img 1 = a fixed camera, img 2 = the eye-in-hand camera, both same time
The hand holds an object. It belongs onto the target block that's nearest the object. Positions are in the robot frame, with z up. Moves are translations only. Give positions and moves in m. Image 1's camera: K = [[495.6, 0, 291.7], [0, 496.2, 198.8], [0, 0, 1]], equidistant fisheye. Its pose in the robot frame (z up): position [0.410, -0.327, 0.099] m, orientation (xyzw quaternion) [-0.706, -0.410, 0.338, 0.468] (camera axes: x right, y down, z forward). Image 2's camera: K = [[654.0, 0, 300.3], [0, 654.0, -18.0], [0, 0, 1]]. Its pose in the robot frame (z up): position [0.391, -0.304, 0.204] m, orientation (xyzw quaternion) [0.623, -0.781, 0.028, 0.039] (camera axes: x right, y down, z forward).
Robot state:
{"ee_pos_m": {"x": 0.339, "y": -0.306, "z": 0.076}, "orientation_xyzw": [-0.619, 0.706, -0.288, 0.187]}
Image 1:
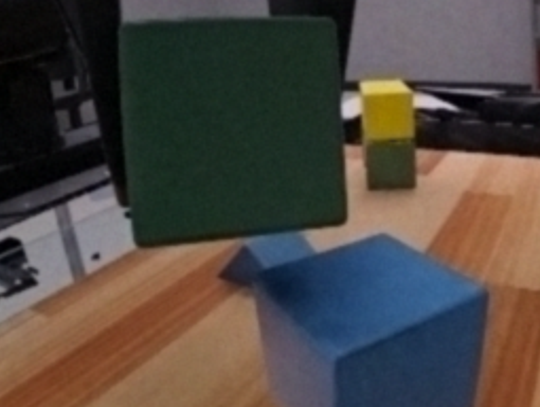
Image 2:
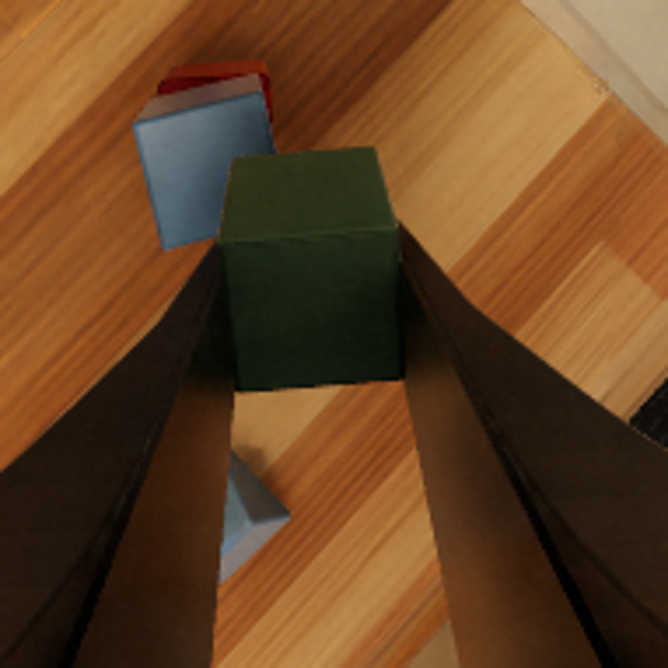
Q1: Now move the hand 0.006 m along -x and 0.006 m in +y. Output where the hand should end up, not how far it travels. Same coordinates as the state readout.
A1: {"x": 0.333, "y": -0.300, "z": 0.076}
